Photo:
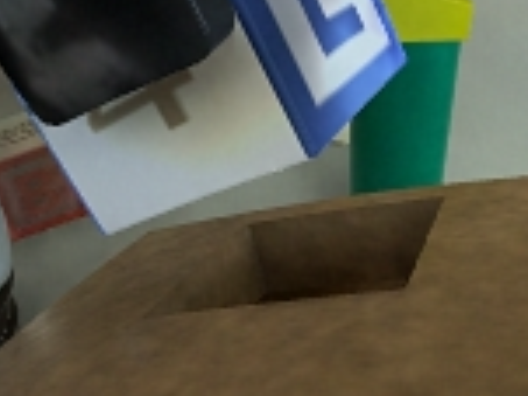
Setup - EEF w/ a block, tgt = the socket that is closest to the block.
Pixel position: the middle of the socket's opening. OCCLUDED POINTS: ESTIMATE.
(305, 248)
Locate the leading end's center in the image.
(260, 140)
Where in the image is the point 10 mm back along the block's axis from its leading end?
(221, 65)
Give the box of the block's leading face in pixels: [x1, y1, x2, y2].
[103, 61, 409, 239]
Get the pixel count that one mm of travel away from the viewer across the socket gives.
2.4
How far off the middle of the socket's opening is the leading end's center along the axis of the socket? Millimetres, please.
14.8 mm
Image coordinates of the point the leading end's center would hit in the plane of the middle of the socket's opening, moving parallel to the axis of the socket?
(289, 256)
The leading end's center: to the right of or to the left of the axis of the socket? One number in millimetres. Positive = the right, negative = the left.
-2.2
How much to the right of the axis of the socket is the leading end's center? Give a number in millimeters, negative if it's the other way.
-2.2
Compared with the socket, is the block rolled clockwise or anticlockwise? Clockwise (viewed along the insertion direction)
Clockwise
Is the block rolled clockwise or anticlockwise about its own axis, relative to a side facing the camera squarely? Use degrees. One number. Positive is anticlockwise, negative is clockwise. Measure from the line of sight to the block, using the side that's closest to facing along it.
-35
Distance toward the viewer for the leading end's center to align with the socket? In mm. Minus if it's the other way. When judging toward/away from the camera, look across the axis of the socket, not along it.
-1.2
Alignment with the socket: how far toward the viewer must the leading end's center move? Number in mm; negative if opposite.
-1.2
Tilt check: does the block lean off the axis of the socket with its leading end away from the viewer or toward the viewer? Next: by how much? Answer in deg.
Away, 4°
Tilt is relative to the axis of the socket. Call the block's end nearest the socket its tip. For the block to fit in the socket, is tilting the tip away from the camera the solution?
No
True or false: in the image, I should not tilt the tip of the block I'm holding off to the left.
False
